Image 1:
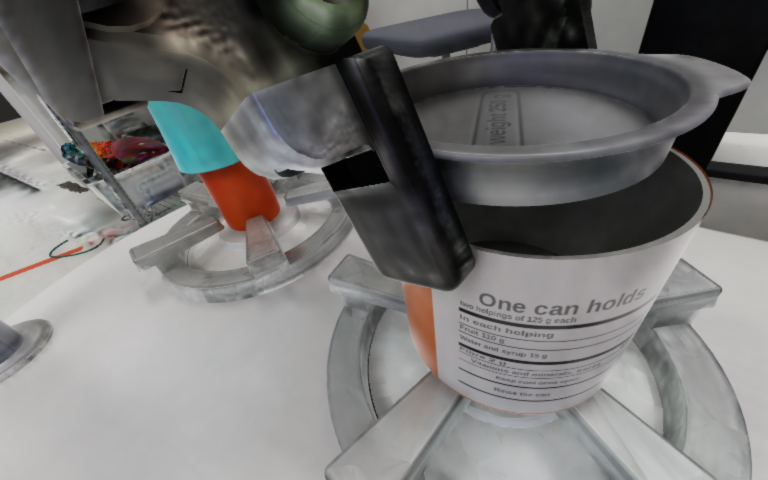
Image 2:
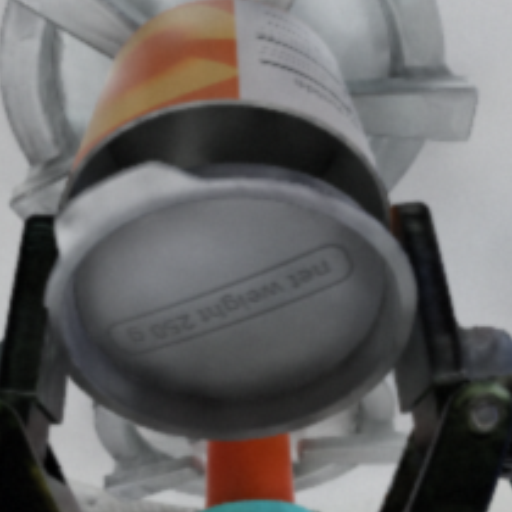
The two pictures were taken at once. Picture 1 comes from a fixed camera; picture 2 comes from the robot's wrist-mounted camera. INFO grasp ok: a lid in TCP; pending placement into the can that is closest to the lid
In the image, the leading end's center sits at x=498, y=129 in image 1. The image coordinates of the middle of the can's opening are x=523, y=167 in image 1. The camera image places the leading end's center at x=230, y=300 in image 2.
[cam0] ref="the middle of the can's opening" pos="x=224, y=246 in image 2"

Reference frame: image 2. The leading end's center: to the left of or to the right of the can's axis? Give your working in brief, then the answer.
Leading end at x=230, y=300, can at x=224, y=246
Gap along the axis ≈ 8.4 mm
Pushed straight in, it lands at x=230, y=270
Its miss has a component of 5.9 px right
Scale that way ≈ 5.2 px/mm
Offset = 5.9 / 5.2 = 1.1 mm
Answer: Right

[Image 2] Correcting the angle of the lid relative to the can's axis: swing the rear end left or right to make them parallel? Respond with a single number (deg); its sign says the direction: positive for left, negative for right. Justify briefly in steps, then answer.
Leading end at x=230, y=300
10 mm back along its center line: x=231, y=337
If it were straight, that would be at x=230, y=339
The difference has a component of 0.7 px right
At about 5.8 px/mm, that's 0.7 / 5.8 = 0.1 mm
Its rear end leans asin(0.1 / 10) = 1° that way, so its leading end points left
Answer: 1

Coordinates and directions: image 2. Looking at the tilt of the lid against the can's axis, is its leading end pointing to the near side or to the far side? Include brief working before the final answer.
Leading end at x=230, y=300
10 mm back along its center line: x=231, y=337
If it were straight, that would be at x=230, y=339
The difference has a component of 1.5 px to the near side
At about 3.7 px/mm, that's 1.5 / 3.7 = 0.4 mm
Its rear end leans asin(0.4 / 10) = 2° that way, so its leading end points to the far side
Answer: Far side

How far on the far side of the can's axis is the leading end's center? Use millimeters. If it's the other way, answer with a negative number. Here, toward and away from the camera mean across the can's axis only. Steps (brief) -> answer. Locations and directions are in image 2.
Image 2: leading end at x=230, y=300, can at x=224, y=246
Image 1: leading end at x=498, y=129, can at x=523, y=167
Let g be the gap along the axis, d the offset away from image 2's camera, and s the offset to the right in image 2
s ≈ 1.1 mm
In image 2 it looks 10.2 mm out along the axis: 0.64 g + 0.77 d - 0.01 s = 10.2
In image 1 it looks -6.2 mm across the axis (right is positive): -0.94 d - 0.35 s = -6.2
Solving: g = 8.5 mm, d = 6.2 mm
Answer: 6.2
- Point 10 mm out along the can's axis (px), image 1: x=529, y=124
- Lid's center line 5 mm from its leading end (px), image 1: x=500, y=107
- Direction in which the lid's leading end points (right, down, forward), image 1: [0.13, 0.76, 0.64]
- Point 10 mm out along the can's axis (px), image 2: x=224, y=282
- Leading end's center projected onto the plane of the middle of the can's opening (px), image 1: x=495, y=164

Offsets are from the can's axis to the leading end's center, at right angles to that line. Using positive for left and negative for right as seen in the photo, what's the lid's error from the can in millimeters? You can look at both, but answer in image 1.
+6.2 mm

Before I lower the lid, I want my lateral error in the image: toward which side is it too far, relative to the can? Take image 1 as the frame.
The left.
